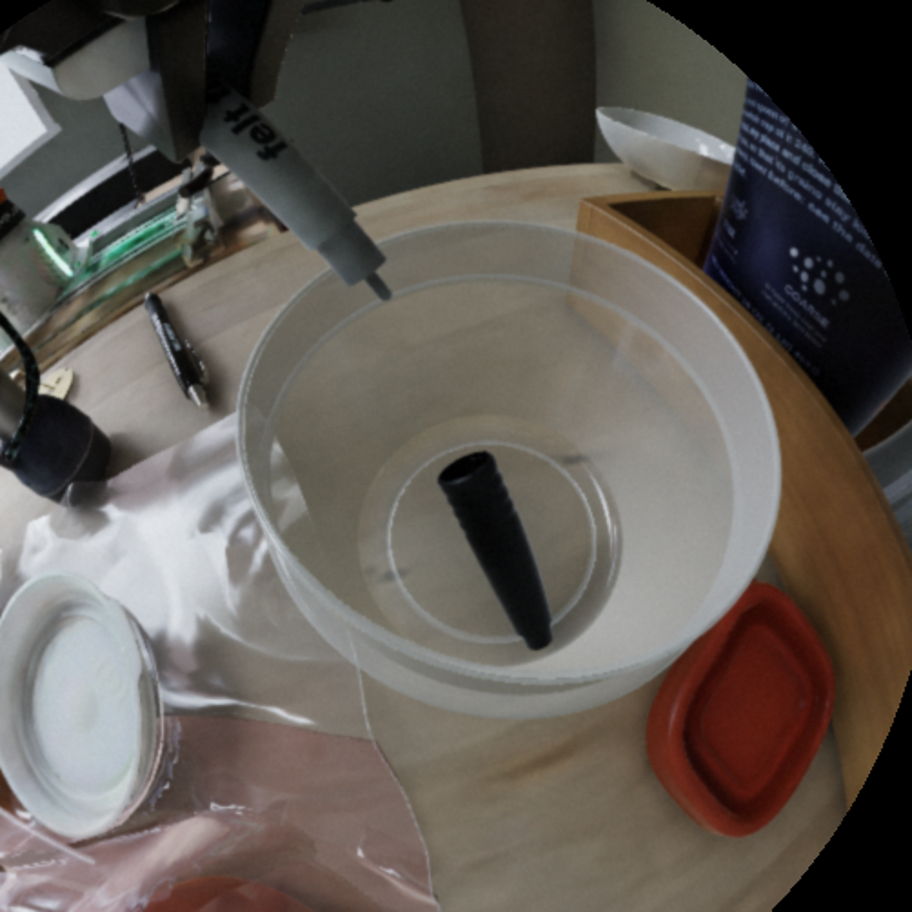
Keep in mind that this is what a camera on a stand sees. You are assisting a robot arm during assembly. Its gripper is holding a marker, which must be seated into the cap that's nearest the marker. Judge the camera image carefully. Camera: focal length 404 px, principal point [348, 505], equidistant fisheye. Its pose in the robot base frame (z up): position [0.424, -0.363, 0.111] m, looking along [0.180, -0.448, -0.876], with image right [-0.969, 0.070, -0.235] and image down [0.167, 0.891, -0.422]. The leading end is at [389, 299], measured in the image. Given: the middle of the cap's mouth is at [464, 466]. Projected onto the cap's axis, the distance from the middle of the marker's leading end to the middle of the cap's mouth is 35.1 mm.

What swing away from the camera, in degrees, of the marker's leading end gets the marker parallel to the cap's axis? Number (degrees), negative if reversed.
-22

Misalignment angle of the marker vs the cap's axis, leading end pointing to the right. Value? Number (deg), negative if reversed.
7

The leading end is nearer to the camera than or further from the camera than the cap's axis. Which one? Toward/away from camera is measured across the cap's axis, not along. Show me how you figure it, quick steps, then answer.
Leading end at [389, 299], cap at [464, 466]
Gap along the axis ≈ 35.1 mm
Pushed straight in, it lands at [473, 454]
Its miss has a component of 6.8 px further from the camera
Scale that way ≈ 1.58 px/mm
Offset = 6.8 / 1.58 = 4.3 mm
So: Further

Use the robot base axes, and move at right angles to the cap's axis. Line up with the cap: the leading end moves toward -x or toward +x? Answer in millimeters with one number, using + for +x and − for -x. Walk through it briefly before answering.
Move to the right ≈ -2.8 mm, along [-0.95, -0.18, 0.25]
Move further from the camera ≈ -4.3 mm, along [-0.04, -0.74, -0.67]
x: -2.8 × -0.95 + -4.3 × -0.04 = 2.8 mm
So: 2.8

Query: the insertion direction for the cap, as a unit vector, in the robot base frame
[-0.30, 0.64, -0.70]

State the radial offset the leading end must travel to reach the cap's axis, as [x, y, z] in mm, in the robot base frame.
[2.8, 3.7, 2.2]

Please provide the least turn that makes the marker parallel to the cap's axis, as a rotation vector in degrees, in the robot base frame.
[20, -1, -10]
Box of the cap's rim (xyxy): [439, 452, 489, 481]
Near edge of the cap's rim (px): [467, 475]
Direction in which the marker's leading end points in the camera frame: [0.62, 0.56, 0.55]
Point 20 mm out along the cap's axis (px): [416, 375]
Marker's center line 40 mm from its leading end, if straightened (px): [287, 151]
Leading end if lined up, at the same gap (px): [375, 304]
